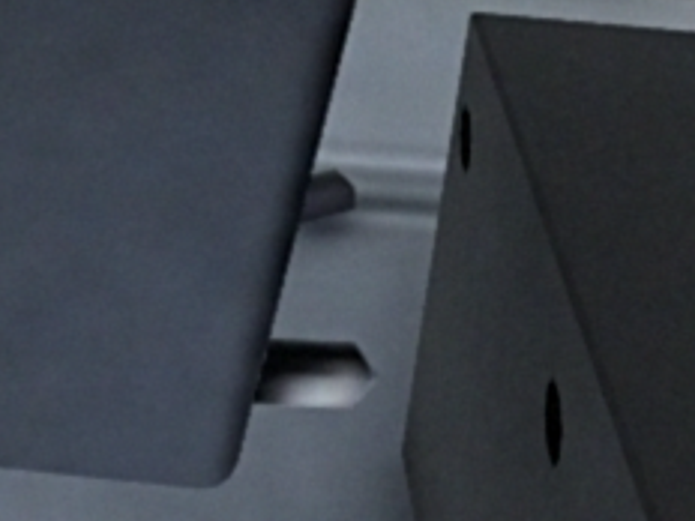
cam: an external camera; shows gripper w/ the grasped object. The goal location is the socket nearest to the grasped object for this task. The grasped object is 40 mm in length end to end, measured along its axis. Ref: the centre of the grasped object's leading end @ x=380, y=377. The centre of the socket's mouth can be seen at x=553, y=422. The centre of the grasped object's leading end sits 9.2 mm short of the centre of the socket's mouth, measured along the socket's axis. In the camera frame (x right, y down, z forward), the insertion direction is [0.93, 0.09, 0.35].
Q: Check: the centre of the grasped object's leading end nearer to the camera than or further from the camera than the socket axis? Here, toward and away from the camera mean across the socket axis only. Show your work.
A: Leading end at x=380, y=377, socket at x=553, y=422
Gap along the axis ≈ 9.2 mm
Pushed straight in, it lands at x=542, y=384
Its miss has a component of 12.9 px further from the camera
Scale that way ≈ 3.65 px/mm
Offset = 12.9 / 3.65 = 3.5 mm
Answer: Further
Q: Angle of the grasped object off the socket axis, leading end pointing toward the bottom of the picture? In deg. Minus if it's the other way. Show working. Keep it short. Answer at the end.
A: Leading end at x=380, y=377
10 mm back along its center line: x=195, y=363
If it were straight, that would be at x=194, y=370
The difference has a component of 6.9 px toward the top of the picture
At about 18.5 px/mm, that's 6.9 / 18.5 = 0.4 mm
Its rear end leans asin(0.4 / 10) = 2° that way, so its leading end points toward the bottom of the picture
Answer: +2
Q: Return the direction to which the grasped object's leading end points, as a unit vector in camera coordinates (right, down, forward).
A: [0.93, 0.13, 0.35]
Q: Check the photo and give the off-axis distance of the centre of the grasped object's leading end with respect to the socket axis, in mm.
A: 4.1 mm
